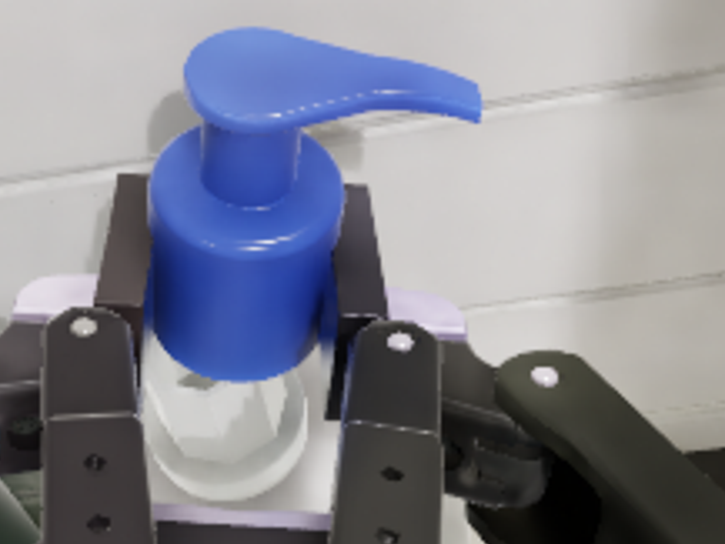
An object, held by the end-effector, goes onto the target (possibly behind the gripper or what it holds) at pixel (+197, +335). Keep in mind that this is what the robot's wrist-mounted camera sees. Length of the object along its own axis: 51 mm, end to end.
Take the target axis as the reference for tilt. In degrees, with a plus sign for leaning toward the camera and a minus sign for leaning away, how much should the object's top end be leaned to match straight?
+6°
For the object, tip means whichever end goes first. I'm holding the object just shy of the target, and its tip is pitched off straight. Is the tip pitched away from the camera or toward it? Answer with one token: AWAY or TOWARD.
TOWARD
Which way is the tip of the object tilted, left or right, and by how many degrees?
Left, 13 degrees
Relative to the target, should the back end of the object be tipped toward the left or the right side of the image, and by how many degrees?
Toward the left side, 13 degrees
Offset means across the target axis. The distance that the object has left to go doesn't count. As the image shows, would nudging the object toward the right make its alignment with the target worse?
Yes
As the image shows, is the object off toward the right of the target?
Yes
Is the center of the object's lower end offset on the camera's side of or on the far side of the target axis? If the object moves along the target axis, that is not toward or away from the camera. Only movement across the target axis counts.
Camera's side
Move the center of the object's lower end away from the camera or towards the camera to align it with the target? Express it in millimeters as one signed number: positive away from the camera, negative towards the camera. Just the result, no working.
2
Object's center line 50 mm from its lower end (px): (255, 76)
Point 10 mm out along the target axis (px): (187, 306)
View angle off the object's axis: 40°
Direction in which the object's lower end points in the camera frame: [-0.03, 0.62, 0.79]
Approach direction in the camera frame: [0.17, 0.48, 0.86]
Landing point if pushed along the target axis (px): (242, 332)
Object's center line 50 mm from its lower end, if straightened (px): (181, 120)
